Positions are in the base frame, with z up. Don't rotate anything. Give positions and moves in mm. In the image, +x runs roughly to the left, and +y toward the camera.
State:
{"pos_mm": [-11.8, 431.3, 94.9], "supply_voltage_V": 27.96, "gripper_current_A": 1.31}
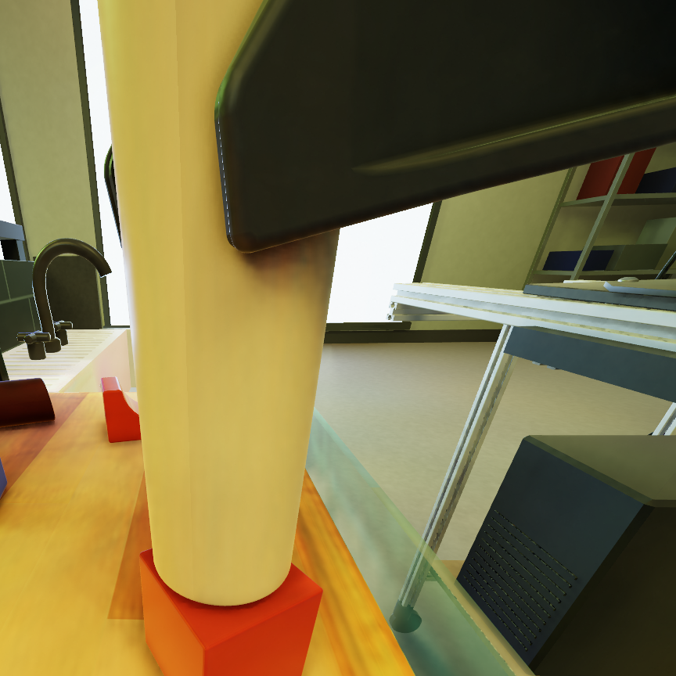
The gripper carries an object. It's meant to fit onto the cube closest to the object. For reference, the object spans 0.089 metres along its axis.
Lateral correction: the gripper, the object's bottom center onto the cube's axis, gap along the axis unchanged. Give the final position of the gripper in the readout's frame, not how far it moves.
[-12.8, 433.4, 94.9]
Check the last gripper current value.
1.31 A
